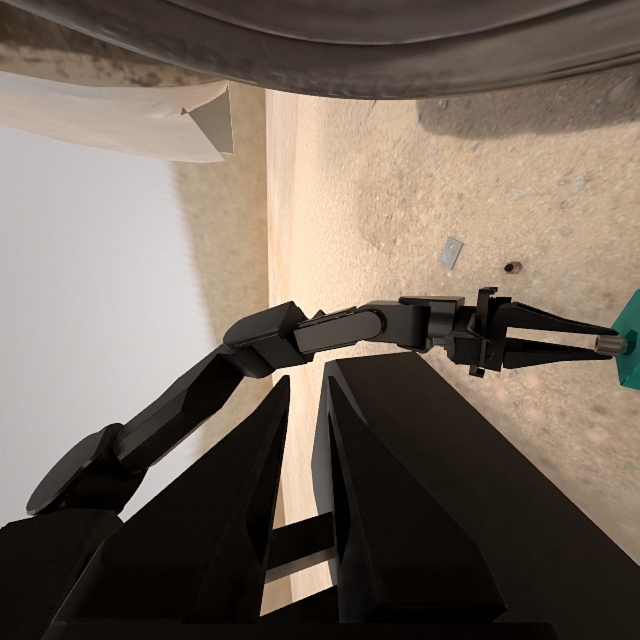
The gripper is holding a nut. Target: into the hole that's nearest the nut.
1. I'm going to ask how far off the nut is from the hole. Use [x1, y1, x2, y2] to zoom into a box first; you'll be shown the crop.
[540, 310, 640, 410]
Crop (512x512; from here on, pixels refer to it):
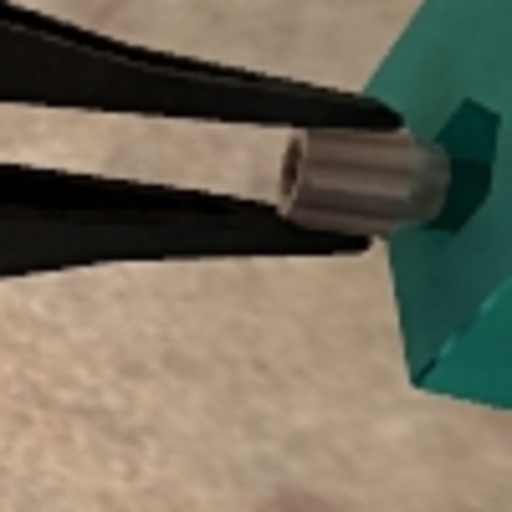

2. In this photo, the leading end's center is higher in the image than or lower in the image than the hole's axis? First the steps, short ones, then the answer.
Leading end at (435, 184), hole at (454, 173)
Gap along the axis ≈ 0.8 mm
Pushed straight in, it lands at (443, 186)
Its miss has a component of 14.8 px down in the image
Scale that way ≈ 5.86 px/mm
Offset = 14.8 / 5.86 = 2.5 mm
Answer: lower

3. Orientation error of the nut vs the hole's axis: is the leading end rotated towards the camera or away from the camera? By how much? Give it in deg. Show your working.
If it were straight, the nut would be seen about 74° from end-on
It's seen about 80° from end-on
Its back end leans 80 - 74 = 6° away from the camera, so its leading end points towards the camera
Answer: 6° towards

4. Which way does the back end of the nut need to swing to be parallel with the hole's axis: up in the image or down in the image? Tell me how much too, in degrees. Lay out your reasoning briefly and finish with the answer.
Leading end at (435, 184)
10 mm back along its center line: (340, 173)
If it were straight, that would be at (343, 170)
The difference has a component of 4.2 px down in the image
At about 5.6 px/mm, that's 4.2 / 5.6 = 0.8 mm
Its back end leans asin(0.8 / 10) = 5° that way, so its leading end points up in the image
Answer: 5° up

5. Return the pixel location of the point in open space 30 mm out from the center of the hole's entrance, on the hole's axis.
(189, 131)

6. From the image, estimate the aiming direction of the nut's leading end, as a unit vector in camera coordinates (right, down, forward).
[0.69, 0.12, -0.71]
